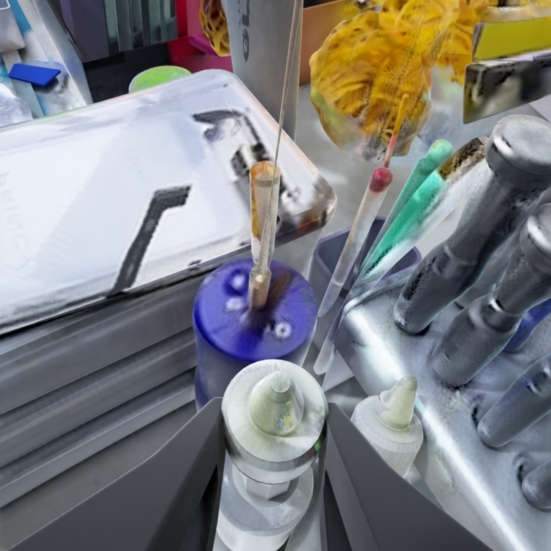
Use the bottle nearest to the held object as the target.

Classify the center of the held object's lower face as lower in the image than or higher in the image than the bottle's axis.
lower
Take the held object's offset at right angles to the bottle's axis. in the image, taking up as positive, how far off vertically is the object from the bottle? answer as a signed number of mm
-3.6 mm
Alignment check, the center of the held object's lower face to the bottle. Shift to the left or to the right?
right
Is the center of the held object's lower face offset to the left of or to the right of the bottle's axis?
left
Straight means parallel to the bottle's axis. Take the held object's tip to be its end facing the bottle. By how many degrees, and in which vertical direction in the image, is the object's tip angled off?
3° up
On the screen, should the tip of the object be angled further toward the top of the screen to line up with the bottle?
No
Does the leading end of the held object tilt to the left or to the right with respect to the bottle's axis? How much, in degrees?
1 degree right
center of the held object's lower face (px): [270, 434]
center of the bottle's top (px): [268, 455]
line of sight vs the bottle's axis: 15 degrees
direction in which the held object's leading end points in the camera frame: [-0.03, 0.51, 0.86]
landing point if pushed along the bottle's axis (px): [265, 467]
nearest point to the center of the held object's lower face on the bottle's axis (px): [275, 419]
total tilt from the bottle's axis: 4 degrees
